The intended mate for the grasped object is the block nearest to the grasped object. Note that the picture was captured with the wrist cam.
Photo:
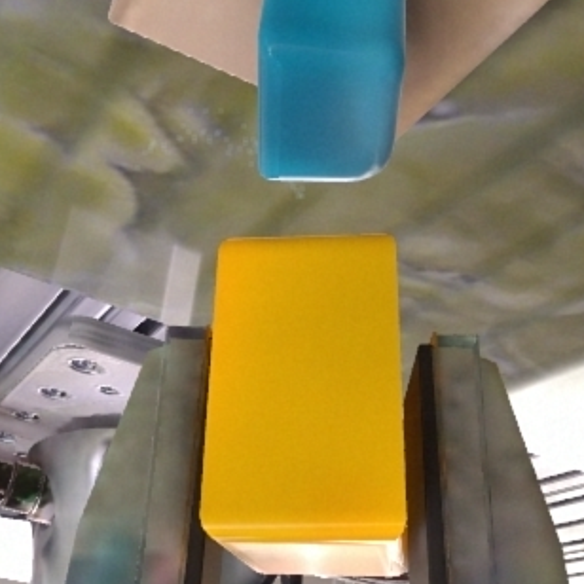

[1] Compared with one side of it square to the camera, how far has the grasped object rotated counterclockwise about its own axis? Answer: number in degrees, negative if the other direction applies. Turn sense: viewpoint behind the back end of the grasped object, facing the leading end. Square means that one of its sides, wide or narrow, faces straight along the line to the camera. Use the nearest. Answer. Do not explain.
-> 6
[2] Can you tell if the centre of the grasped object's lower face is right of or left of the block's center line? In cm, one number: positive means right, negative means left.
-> 0.05
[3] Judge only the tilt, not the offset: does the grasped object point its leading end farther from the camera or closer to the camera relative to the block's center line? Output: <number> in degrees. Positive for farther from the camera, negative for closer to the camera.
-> -6
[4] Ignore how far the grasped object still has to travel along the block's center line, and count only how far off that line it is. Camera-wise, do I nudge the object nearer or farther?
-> farther
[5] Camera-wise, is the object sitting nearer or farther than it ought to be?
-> nearer
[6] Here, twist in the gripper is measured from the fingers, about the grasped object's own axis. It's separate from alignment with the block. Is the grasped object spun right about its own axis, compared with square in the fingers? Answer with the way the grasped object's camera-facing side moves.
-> No
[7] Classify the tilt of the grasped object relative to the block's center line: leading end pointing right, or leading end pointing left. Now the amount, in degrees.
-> Left, 4°
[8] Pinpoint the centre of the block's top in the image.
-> (326, 129)
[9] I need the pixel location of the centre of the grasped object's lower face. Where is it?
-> (317, 291)
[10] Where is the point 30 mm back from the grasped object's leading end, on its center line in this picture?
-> (314, 547)
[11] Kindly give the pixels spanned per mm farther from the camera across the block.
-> 4.5
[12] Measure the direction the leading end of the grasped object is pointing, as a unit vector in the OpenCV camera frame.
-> [0.04, -0.89, 0.46]
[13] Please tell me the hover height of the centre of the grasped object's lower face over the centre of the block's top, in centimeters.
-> 2.76 cm
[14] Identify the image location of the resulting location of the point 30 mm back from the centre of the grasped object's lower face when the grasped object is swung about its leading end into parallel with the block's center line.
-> (297, 541)
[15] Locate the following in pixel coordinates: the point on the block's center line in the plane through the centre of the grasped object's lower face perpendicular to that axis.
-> (312, 296)
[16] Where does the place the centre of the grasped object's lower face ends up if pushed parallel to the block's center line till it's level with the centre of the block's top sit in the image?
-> (330, 121)
